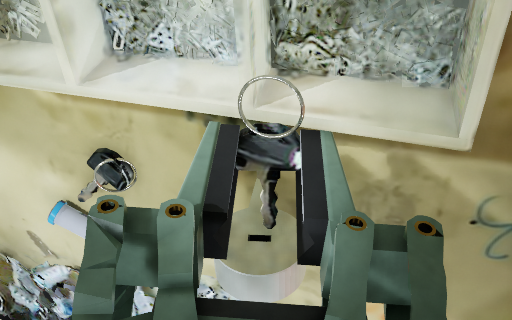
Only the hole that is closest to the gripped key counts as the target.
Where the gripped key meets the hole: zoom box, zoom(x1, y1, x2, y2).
zoom(210, 160, 310, 260)
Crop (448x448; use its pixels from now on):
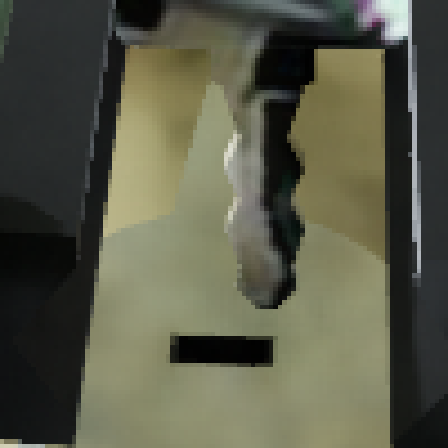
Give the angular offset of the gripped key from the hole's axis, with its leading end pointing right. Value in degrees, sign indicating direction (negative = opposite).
0
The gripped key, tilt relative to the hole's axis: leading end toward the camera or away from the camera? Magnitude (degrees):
Away, 2 degrees
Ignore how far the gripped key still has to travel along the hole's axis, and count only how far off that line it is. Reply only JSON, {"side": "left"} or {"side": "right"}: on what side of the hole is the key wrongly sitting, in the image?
{"side": "right"}
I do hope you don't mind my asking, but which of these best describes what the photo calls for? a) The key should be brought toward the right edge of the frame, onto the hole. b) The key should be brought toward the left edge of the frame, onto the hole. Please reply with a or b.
b
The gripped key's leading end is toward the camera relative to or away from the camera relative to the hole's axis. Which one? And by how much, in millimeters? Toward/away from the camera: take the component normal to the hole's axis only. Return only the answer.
Away, 2.4 mm
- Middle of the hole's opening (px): (222, 350)
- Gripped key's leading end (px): (267, 302)
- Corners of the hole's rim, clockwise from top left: (178, 336), (268, 339), (266, 364), (175, 361)
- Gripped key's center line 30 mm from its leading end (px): (262, 74)
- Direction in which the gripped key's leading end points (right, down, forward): [0.03, 0.78, 0.62]
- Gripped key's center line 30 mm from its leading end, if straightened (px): (265, 68)
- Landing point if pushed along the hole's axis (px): (267, 332)
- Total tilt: 2 degrees
